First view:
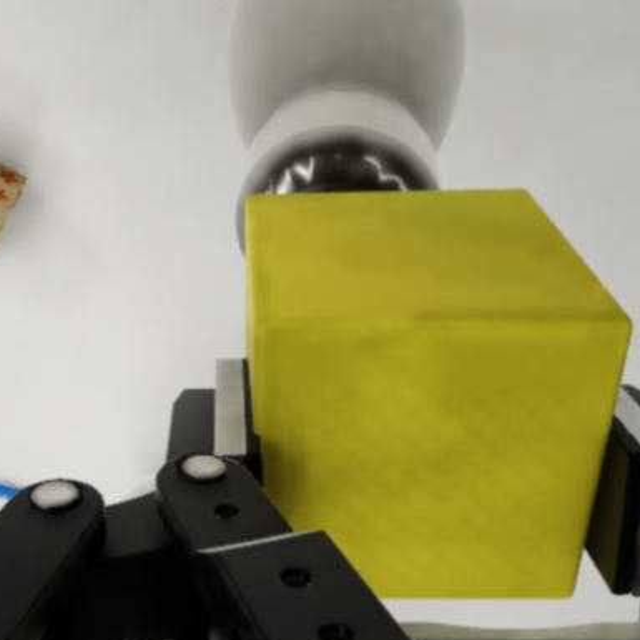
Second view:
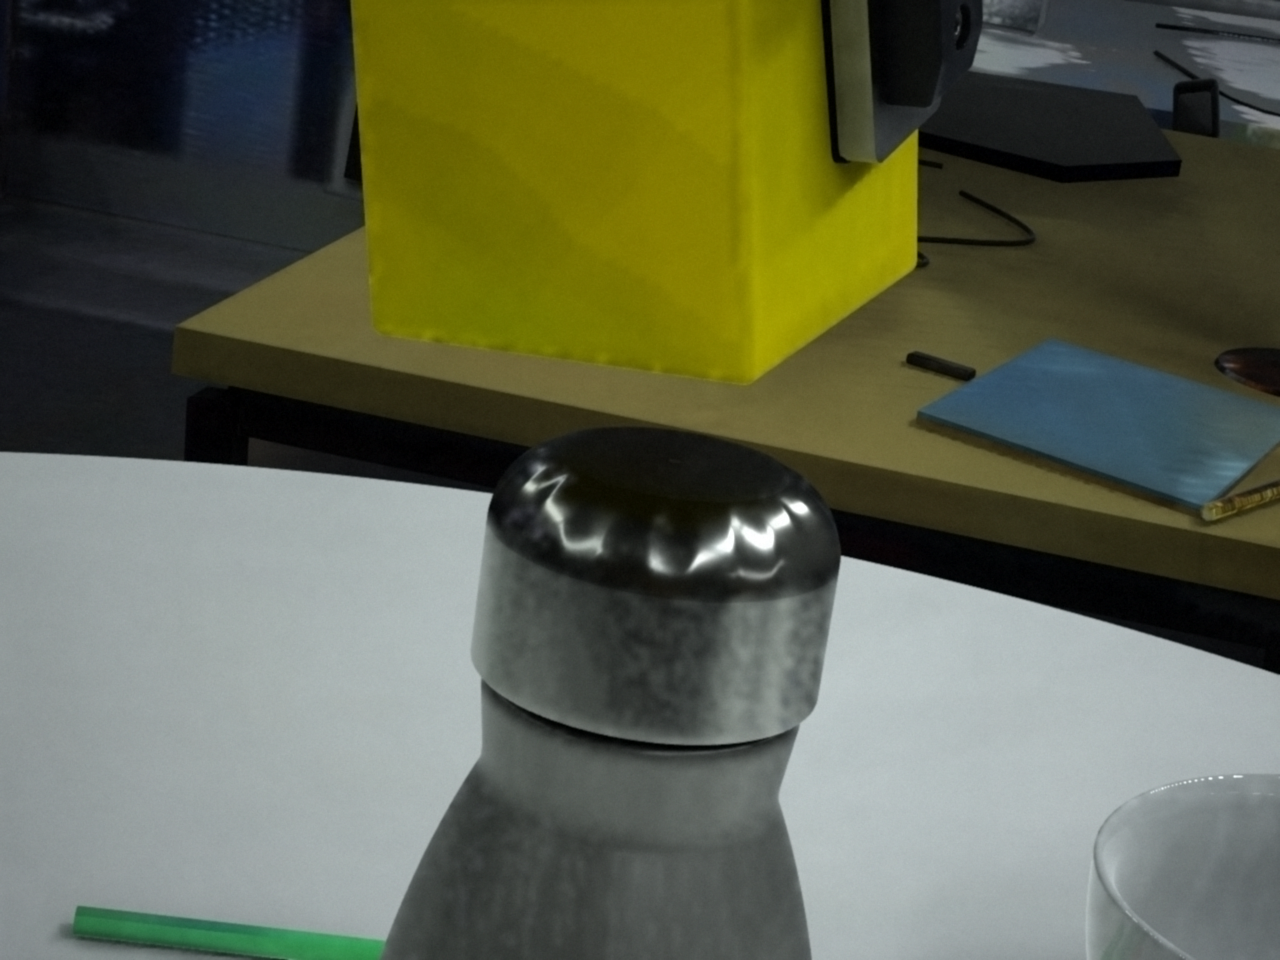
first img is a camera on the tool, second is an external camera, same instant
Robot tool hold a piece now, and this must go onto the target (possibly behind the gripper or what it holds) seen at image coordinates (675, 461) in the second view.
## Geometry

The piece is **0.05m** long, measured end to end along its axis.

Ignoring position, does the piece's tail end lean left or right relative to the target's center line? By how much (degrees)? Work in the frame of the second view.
9 deg left
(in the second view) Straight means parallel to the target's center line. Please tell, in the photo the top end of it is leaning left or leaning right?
left
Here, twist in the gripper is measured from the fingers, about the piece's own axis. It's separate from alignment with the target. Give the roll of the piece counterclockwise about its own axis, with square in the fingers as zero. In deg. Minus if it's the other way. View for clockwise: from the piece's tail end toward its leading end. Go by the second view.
0
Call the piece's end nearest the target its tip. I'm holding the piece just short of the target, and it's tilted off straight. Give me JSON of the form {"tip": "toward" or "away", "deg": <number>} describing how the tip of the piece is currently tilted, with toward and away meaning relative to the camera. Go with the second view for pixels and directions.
{"tip": "away", "deg": 4}
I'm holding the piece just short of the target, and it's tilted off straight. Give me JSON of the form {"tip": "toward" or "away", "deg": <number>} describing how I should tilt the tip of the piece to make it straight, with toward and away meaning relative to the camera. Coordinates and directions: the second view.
{"tip": "toward", "deg": 4}
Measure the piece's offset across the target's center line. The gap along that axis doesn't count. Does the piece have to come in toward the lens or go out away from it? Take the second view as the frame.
in
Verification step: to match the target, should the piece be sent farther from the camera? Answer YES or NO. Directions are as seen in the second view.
NO
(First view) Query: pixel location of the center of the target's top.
[336, 245]
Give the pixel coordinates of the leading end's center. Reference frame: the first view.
[376, 312]
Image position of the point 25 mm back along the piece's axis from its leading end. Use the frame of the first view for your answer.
[398, 382]
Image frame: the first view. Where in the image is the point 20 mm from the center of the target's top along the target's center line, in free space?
[334, 300]
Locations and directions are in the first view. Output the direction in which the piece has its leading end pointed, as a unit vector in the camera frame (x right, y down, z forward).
[0.04, -0.48, 0.88]
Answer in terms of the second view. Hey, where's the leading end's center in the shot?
[652, 303]
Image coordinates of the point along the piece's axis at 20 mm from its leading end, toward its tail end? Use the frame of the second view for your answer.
[647, 140]
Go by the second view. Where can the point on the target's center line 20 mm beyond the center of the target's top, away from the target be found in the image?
[698, 299]
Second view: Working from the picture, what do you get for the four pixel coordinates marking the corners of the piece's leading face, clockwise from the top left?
[368, 337], [571, 231], [920, 271], [750, 390]
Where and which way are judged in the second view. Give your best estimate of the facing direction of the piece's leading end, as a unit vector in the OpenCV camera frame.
[0.03, 0.93, 0.36]
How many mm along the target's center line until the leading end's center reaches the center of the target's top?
17 mm
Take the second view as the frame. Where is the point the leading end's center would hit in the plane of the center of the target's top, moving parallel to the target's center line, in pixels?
[633, 437]
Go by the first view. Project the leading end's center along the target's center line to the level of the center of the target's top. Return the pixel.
[375, 265]
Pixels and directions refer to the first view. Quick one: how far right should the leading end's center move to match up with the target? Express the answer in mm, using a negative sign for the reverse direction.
-8
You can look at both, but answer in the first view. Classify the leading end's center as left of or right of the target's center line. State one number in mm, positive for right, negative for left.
+8
